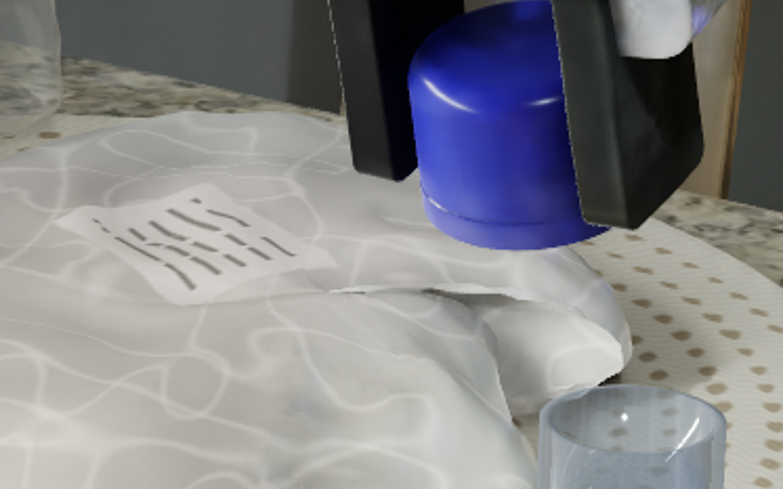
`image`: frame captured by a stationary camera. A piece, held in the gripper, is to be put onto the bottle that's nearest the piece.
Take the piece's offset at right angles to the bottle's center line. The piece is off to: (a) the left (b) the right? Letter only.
a
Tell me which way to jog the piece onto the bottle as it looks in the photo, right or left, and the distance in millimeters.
Right, 13.8 millimeters
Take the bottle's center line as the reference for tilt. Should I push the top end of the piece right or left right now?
Right
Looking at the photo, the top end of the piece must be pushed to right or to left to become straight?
right
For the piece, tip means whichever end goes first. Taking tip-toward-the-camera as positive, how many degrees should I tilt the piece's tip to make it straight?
10 degrees
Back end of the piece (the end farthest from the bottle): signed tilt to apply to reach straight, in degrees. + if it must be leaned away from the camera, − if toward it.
10°
